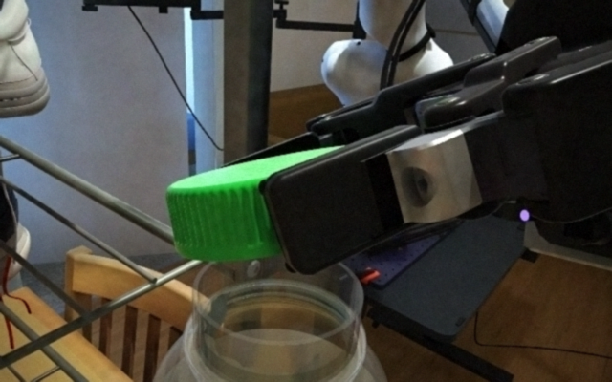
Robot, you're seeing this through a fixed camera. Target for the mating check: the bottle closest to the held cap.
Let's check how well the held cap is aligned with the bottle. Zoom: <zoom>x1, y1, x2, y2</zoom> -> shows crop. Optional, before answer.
<zoom>140, 82, 440, 382</zoom>
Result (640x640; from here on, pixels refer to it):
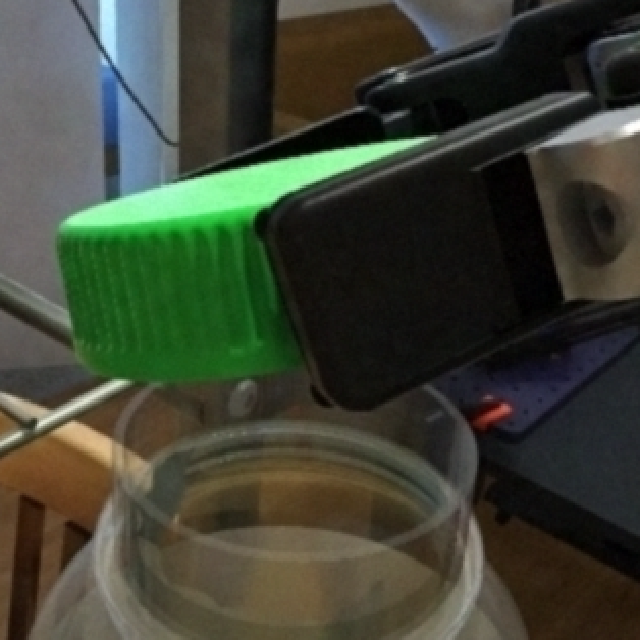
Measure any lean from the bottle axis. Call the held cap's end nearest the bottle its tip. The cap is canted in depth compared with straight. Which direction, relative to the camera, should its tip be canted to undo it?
Away from the camera
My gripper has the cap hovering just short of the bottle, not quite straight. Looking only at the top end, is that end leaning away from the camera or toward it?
Away from the camera.
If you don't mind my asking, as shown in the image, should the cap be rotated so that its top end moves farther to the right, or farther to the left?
Its top end should move 14.4° farther to the right.
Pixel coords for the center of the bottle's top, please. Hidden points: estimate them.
(297, 434)
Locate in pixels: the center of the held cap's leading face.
(308, 301)
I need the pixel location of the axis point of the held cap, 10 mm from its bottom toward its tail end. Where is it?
(293, 227)
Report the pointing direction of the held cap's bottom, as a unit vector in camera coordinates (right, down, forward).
[0.19, 0.97, 0.16]
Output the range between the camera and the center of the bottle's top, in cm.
13.8 cm
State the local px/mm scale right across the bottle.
7.2
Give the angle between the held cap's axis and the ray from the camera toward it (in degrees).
77.5
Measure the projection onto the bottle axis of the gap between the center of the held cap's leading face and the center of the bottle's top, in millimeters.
20.4
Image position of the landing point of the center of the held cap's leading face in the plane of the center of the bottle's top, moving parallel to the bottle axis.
(300, 432)
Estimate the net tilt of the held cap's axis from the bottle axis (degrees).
20.3
